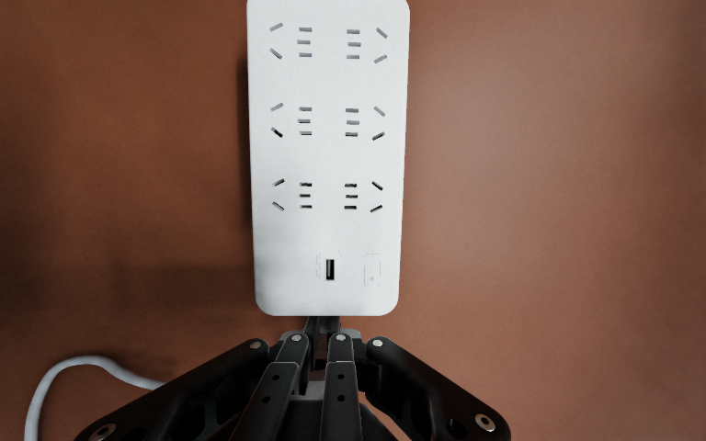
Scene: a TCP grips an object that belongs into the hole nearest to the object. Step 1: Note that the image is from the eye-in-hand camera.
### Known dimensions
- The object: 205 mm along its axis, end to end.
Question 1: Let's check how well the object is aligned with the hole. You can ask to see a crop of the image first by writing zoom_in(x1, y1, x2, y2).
zoom_in(270, 260, 390, 380)
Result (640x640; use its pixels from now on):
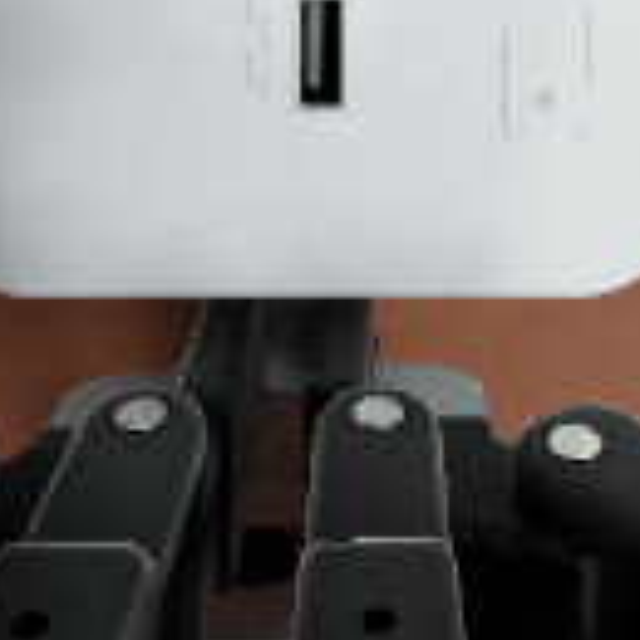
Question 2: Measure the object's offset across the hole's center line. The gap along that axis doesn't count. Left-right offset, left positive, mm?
-4.5 mm
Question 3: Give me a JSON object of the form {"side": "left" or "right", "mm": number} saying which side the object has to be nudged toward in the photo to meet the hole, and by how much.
{"side": "left", "mm": 4.5}
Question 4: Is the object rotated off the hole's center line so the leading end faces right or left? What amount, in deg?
right, 1 degree
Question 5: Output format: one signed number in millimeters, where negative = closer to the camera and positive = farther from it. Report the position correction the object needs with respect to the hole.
-4.5
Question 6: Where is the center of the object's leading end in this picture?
x=294, y=373
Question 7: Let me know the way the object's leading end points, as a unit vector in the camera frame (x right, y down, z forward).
[-0.02, 0.99, 0.11]
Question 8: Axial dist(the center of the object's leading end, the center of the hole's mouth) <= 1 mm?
no
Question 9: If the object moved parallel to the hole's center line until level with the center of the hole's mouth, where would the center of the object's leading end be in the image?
x=291, y=526
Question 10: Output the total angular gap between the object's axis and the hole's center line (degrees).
1 degree
